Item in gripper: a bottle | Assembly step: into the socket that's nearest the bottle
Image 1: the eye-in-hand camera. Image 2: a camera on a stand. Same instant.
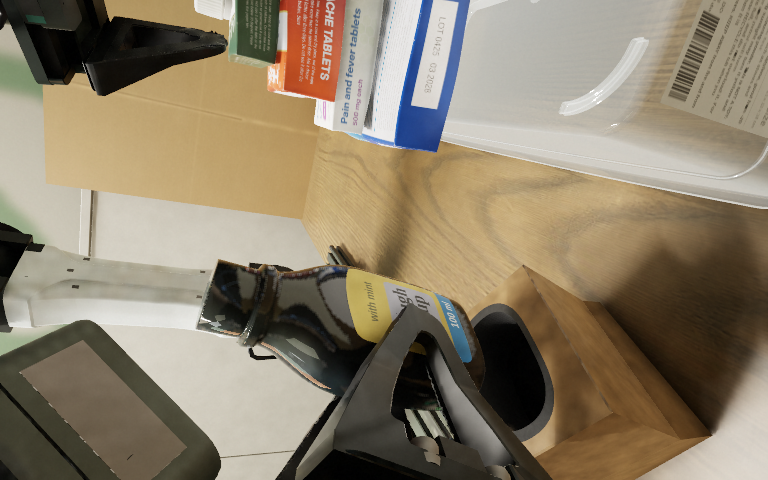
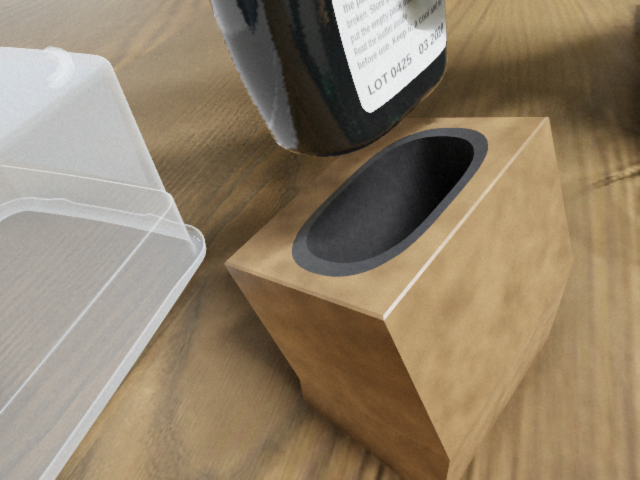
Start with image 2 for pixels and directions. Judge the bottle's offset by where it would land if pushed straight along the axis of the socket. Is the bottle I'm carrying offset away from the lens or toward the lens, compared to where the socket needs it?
It's offset toward the lens.
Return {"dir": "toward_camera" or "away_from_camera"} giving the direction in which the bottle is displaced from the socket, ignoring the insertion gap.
{"dir": "toward_camera"}
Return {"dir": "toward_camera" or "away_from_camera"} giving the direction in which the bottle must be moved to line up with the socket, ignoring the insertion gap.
{"dir": "away_from_camera"}
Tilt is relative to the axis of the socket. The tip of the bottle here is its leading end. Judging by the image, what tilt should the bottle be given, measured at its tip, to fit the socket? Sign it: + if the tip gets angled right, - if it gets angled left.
6°
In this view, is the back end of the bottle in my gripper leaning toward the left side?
No
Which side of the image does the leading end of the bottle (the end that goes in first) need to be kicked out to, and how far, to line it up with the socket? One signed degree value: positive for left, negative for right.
-6°
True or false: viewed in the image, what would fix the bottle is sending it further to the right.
False
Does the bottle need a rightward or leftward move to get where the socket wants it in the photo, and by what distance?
Leftward, 1.5 mm
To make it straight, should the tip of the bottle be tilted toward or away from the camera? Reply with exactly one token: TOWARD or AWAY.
TOWARD
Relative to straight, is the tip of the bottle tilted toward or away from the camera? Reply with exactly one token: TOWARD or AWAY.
AWAY
